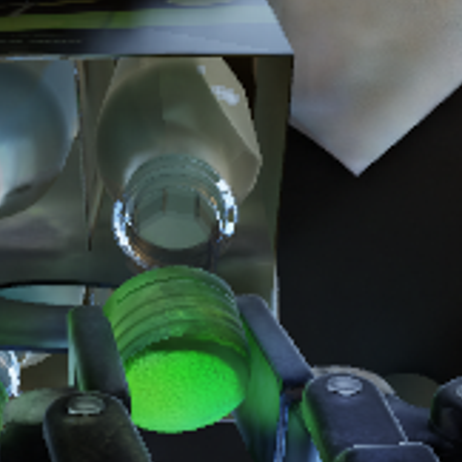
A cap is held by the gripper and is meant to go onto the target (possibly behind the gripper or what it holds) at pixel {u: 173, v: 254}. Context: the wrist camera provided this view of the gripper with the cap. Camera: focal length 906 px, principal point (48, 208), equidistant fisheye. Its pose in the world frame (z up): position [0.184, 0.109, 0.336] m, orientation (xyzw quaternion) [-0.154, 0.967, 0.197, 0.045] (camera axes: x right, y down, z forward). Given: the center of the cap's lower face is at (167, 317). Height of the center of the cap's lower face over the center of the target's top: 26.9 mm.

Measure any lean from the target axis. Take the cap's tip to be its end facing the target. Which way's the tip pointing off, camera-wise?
Toward the camera.
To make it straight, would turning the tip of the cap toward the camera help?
No
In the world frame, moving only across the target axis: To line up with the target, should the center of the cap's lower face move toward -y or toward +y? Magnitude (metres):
-y, 0.001 m
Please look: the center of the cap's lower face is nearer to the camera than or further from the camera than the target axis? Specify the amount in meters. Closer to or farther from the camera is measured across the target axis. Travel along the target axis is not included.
further, 0.001 m
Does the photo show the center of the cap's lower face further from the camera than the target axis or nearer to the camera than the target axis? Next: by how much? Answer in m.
further, 0.001 m
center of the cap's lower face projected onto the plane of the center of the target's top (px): (171, 256)
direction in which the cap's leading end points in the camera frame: [-0.06, -0.60, 0.80]
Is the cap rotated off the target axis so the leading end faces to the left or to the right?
left
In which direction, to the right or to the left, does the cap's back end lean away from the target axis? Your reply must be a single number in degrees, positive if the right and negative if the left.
12
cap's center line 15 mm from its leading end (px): (181, 377)
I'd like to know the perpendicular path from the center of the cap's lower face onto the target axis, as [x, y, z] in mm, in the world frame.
[-0.1, -0.6, 0.0]
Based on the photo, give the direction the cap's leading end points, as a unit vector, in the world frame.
[0.27, -0.19, -0.94]
